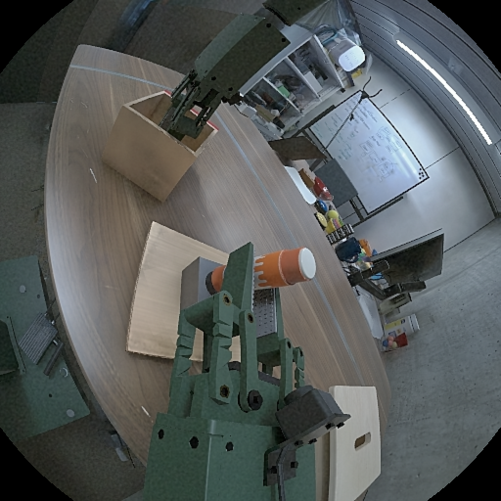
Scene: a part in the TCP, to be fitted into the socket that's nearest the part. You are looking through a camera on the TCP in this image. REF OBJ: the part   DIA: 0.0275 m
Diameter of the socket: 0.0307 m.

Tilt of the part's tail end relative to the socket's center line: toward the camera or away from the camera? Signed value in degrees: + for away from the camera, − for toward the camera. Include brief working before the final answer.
Leading end at (222, 279)
50 mm back along its center line: (261, 272)
If it were straight, that would be at (257, 258)
The difference has a component of 2.6 px toward the camera
At about 0.7 px/mm, that's 2.6 / 0.7 = 3.7 mm
Its tail end leans asin(3.7 / 50) = 4° that way, so its leading end points away from the camera
=> -4
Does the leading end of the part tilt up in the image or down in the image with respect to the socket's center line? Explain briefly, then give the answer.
Leading end at (222, 279)
50 mm back along its center line: (261, 272)
If it were straight, that would be at (257, 258)
The difference has a component of 14.0 px down in the image
At about 1.19 px/mm, that's 14.0 / 1.19 = 11.8 mm
Its tail end leans asin(11.8 / 50) = 14° that way, so its leading end points up in the image
=> Up
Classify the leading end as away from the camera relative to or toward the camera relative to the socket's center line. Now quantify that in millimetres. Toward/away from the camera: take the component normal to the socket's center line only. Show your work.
Leading end at (222, 279), socket at (218, 285)
Gap along the axis ≈ 5.5 mm
Pushed straight in, it lands at (218, 281)
Its miss has a component of 2.2 px away from the camera
Scale that way ≈ 0.73 px/mm
Offset = 2.2 / 0.73 = 3.0 mm
=> Away, 3.0 mm
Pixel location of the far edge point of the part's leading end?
(231, 275)
